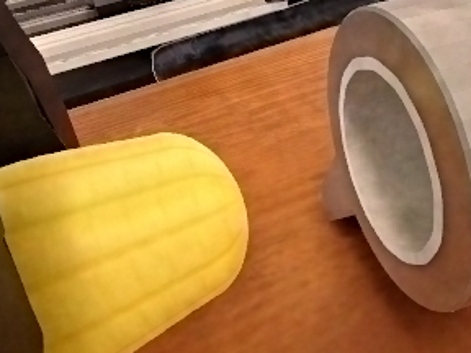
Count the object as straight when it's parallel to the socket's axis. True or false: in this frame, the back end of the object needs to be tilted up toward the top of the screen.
True
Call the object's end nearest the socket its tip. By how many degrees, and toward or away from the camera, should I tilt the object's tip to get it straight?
6 degrees, toward the camera.
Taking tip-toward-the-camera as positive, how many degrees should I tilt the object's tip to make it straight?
6 degrees
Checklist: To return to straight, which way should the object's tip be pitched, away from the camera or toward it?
The tip should be pitched 6° toward the camera.
